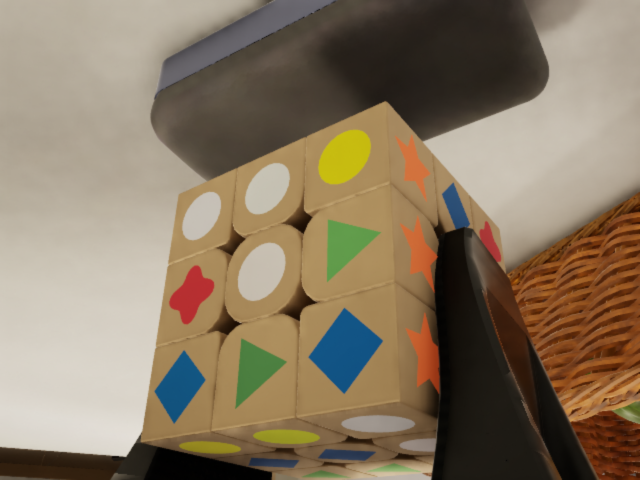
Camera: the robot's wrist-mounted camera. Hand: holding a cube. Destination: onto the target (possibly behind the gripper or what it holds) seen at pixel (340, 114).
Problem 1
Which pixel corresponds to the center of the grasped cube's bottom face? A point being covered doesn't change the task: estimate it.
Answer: (344, 211)
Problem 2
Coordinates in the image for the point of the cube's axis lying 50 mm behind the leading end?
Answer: (343, 423)
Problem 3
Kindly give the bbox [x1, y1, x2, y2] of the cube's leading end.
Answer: [177, 98, 500, 281]
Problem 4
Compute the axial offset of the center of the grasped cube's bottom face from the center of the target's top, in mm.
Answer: 43.5 mm
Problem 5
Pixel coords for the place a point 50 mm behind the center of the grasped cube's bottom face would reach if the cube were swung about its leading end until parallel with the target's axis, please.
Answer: (355, 420)
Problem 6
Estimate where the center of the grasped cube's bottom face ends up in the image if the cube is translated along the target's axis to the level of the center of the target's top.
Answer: (338, 82)
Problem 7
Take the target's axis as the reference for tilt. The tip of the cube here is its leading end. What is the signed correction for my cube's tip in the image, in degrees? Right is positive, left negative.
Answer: -3°
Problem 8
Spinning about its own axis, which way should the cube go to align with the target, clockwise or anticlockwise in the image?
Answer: It should go clockwise.
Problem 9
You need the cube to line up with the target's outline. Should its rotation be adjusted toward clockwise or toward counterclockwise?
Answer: It should be adjusted toward clockwise.
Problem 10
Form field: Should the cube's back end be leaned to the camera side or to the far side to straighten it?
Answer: The back end should be leaned 2° to the camera side.
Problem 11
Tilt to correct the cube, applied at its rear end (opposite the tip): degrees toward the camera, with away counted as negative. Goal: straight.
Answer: 2°
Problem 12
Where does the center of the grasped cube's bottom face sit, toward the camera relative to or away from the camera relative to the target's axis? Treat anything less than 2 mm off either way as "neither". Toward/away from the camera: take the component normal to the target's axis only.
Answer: toward
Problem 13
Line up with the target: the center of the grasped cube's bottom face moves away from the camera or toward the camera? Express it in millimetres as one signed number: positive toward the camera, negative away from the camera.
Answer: -13.0
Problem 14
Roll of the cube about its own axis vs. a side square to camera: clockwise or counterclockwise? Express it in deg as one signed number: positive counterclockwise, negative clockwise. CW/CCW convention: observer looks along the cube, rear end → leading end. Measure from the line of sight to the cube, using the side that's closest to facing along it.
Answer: +34
